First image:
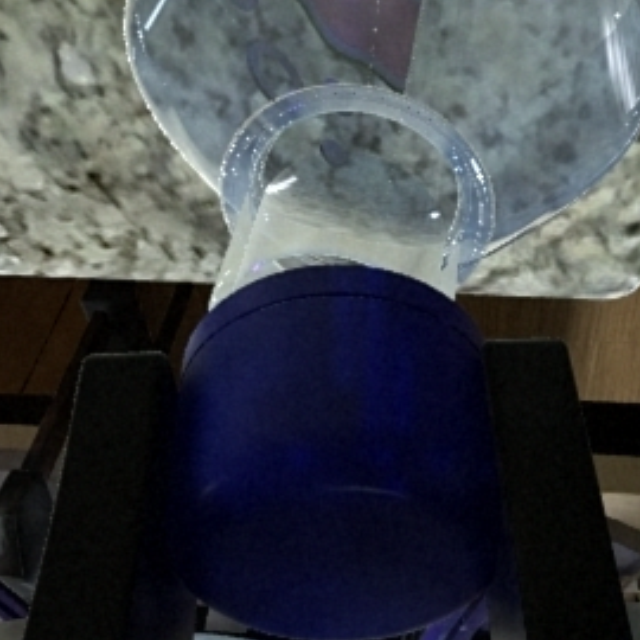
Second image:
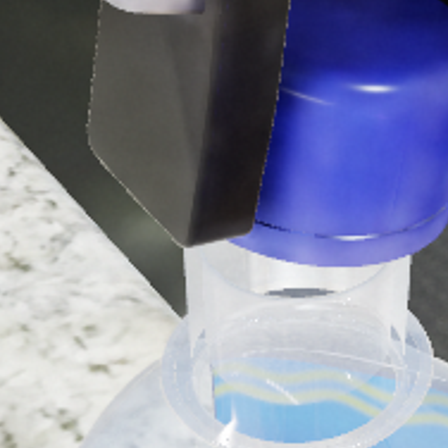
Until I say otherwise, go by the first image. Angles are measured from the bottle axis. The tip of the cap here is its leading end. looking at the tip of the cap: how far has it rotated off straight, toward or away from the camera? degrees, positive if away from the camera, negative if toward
+2°
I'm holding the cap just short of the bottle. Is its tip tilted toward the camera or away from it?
Away from the camera.
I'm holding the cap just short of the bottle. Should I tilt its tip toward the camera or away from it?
Toward the camera.
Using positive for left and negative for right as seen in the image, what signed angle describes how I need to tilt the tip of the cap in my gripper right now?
-9°
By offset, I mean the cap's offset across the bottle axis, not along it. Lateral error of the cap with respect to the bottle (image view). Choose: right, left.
Right
